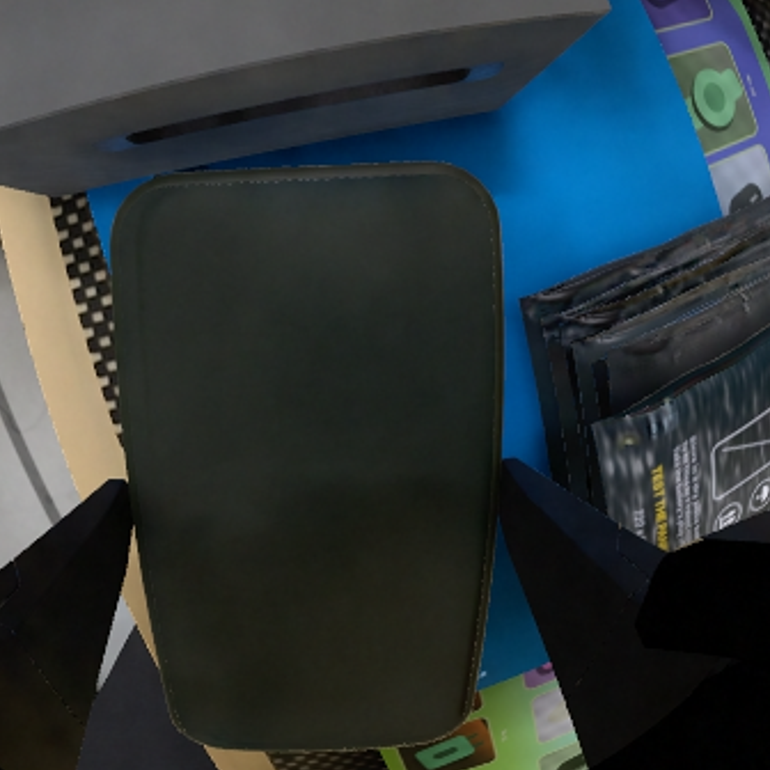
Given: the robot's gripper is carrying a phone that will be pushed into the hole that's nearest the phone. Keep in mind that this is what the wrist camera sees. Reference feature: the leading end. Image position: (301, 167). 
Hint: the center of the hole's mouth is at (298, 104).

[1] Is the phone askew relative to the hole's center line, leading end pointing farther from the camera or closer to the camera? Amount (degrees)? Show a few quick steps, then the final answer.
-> If it were straight, the phone would be seen about 81° from end-on
It's seen about 82° from end-on
Its tail end leans 82 - 81 = 1° farther from the camera, so its leading end points closer to the camera
Final answer: Closer, 1 degree
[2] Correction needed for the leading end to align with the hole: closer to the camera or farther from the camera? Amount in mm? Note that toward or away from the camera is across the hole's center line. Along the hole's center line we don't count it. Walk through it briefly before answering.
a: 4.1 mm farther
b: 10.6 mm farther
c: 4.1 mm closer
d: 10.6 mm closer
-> Leading end at (301, 167), hole at (298, 104)
Gap along the axis ≈ 16.4 mm
Pushed straight in, it lands at (287, 92)
Its miss has a component of 13.6 px closer to the camera
Scale that way ≈ 1.28 px/mm
Offset = 13.6 / 1.28 = 10.6 mm
Final answer: b
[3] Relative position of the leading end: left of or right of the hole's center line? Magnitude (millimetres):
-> Left, 1.9 mm
